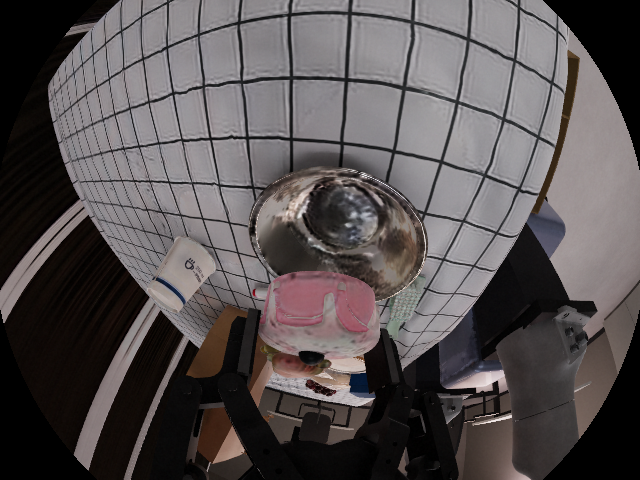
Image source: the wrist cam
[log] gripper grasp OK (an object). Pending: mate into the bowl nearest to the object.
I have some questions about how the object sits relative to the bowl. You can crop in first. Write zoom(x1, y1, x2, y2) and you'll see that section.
zoom(70, 50, 440, 420)
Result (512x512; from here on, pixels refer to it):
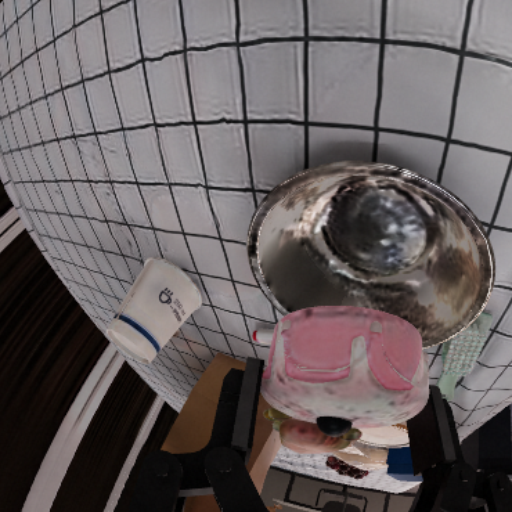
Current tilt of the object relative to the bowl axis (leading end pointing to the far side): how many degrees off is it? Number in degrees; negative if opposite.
-13
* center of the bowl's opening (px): [364, 283]
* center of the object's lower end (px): [350, 336]
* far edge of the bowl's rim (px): [349, 346]
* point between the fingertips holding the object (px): [342, 384]
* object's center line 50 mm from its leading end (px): [341, 448]
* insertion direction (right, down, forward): [0.21, -0.65, 0.73]
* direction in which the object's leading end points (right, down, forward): [0.08, -0.82, 0.57]
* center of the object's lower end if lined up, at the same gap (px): [351, 336]
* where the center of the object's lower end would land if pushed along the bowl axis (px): [363, 283]
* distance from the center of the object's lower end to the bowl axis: 0.7 mm
